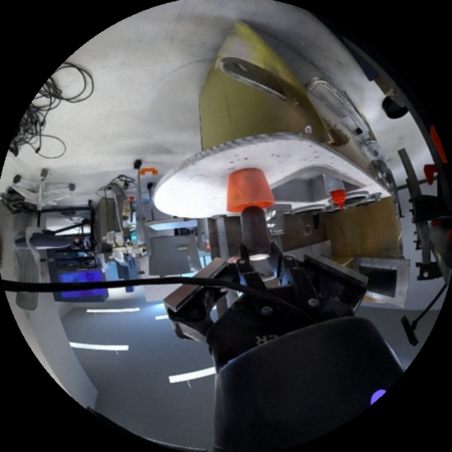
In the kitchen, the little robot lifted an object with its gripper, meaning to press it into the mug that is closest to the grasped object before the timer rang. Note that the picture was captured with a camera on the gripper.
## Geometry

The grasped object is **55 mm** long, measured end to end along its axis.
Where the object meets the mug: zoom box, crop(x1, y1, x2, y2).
crop(210, 190, 310, 290)
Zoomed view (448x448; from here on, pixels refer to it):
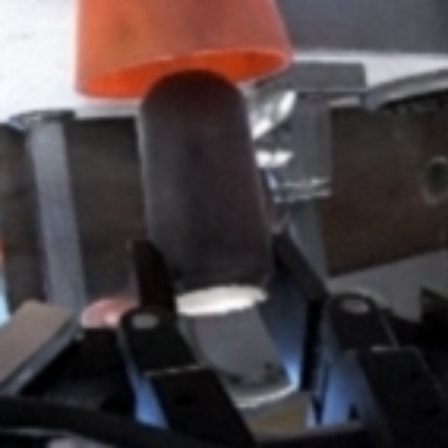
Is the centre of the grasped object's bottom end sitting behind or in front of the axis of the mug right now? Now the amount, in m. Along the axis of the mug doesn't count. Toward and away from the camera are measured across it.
Can't tell exactly from this view: probably between 0.0050 m in front and 0.0130 m behind. A closer look or another angle would help.
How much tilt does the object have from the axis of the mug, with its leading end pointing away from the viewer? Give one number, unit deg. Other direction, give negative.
+22
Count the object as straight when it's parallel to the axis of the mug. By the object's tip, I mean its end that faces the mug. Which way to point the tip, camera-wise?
Toward the camera.
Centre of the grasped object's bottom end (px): [189, 95]
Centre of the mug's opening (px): [184, 78]
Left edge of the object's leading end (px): [142, 102]
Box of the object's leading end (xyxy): [141, 68, 236, 119]
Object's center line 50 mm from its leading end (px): [215, 282]
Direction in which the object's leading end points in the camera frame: [-0.05, -0.89, 0.46]
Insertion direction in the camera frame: [-0.12, -0.99, 0.09]
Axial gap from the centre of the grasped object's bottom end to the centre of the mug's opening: 0.0046 m
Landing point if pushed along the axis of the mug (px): [186, 77]
